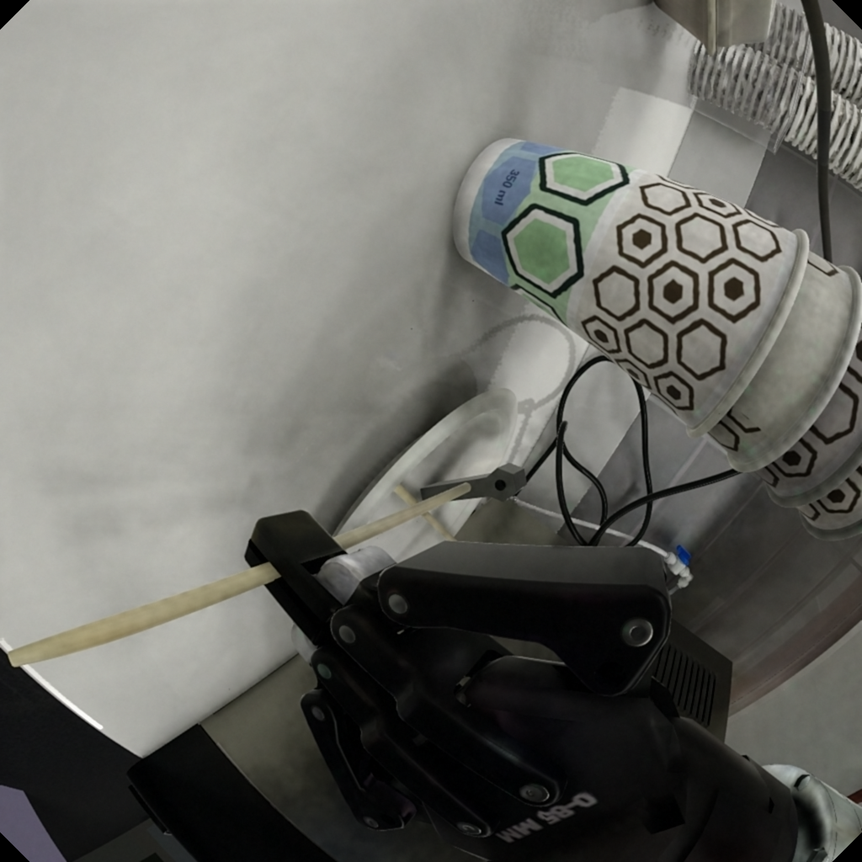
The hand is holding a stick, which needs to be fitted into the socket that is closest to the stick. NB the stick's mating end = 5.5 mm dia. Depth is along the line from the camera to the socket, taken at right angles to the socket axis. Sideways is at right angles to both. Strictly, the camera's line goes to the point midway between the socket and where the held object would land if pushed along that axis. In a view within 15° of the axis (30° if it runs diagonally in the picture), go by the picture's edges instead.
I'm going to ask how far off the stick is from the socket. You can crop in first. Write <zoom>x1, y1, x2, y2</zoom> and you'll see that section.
<zoom>430, 420, 530, 520</zoom>
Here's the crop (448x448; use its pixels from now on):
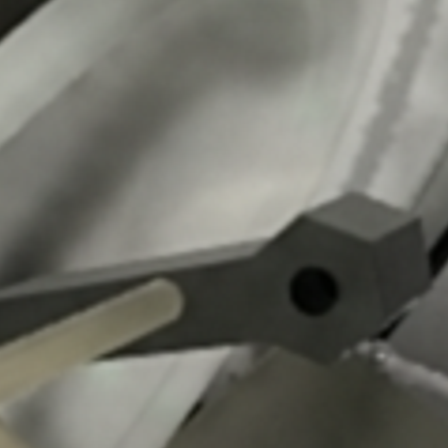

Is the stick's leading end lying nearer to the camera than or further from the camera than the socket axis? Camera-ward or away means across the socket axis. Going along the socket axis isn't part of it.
Further

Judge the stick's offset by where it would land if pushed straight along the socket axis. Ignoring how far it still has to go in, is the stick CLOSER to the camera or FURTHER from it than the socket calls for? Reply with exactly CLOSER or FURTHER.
FURTHER

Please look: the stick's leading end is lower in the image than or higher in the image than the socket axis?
Higher

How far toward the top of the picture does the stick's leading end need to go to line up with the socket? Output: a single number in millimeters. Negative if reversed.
-8
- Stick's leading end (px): x=164, y=300
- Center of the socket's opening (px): x=313, y=291
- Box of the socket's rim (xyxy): [288, 265, 338, 316]
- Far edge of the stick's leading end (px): x=147, y=308
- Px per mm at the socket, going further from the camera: 6.6
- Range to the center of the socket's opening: 26.0 cm
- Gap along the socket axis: 28 mm
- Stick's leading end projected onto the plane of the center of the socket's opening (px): x=237, y=267
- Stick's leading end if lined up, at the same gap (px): x=247, y=327
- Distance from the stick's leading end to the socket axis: 12 mm
